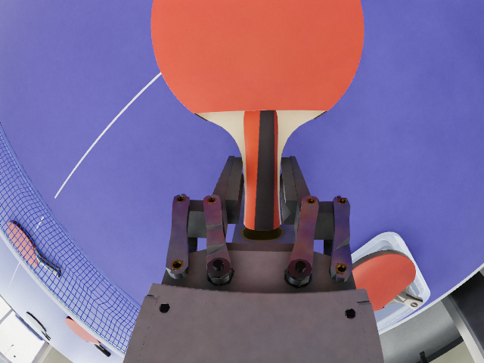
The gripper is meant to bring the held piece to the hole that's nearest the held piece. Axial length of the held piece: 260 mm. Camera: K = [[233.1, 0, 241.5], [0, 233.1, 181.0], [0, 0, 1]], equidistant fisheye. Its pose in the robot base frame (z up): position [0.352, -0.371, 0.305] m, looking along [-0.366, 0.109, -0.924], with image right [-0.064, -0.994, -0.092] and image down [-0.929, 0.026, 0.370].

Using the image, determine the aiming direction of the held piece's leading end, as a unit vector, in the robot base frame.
[-0.99, 0.02, -0.10]
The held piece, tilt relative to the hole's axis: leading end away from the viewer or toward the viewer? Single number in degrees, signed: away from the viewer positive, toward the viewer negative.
6
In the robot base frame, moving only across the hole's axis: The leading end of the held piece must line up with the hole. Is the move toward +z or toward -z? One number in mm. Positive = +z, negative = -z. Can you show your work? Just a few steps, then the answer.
Move to the right ≈ -0.3 mm, along [0.00, -1.00, -0.03]
Move away from the viewer ≈ -0.1 mm, along [0.00, 0.03, -1.00]
z: -0.3 × -0.03 + -0.1 × -1.0 = 0.1 mm
So: 0.1
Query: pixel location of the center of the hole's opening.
(262, 232)
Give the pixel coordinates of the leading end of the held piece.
(262, 222)
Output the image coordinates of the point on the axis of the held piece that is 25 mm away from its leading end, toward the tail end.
(262, 200)
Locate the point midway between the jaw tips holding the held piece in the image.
(261, 168)
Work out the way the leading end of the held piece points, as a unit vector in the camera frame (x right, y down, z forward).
[0.05, 0.89, 0.46]
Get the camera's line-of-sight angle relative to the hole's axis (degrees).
56
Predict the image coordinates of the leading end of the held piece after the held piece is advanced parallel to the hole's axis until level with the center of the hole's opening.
(262, 232)
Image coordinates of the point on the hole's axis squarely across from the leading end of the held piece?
(262, 222)
